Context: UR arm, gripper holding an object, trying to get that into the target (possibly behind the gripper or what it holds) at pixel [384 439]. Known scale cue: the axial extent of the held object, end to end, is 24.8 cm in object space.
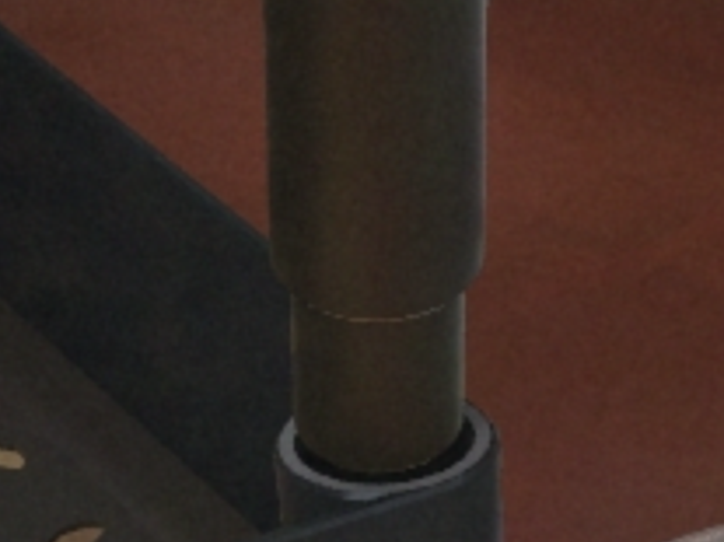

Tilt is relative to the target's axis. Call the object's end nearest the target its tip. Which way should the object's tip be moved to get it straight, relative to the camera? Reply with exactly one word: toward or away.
toward
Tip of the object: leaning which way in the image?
Left
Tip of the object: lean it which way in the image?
Right
